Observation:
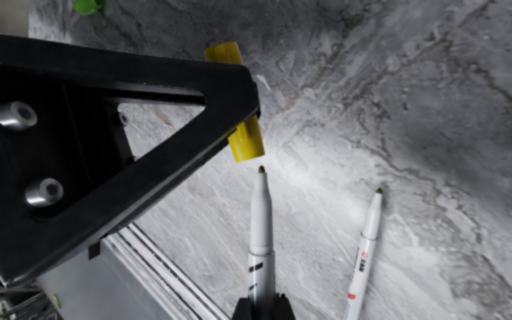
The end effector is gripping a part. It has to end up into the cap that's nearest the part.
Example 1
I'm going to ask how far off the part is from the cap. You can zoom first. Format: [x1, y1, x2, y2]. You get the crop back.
[220, 130, 350, 260]
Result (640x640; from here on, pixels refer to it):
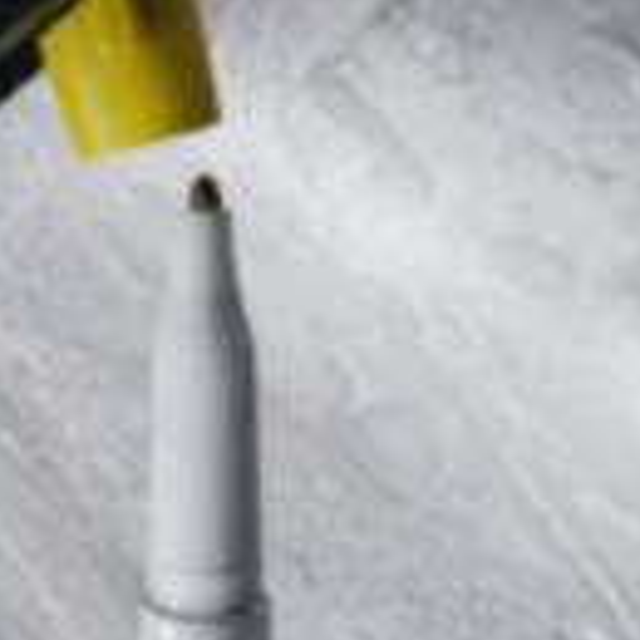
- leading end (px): (204, 174)
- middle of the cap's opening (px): (150, 142)
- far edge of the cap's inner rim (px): (151, 139)
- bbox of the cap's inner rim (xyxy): [86, 125, 214, 159]
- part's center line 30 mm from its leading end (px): (206, 565)
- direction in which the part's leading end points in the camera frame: [0.00, -1.00, 0.03]
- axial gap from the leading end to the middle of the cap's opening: 3.7 mm
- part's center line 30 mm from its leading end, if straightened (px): (303, 541)
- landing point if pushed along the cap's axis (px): (192, 128)
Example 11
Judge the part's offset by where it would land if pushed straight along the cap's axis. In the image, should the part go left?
Yes
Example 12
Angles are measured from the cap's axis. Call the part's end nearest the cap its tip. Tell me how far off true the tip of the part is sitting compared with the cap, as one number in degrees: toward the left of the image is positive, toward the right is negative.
-15°
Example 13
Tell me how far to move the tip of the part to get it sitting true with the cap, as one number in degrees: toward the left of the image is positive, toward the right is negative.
15°
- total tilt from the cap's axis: 15°
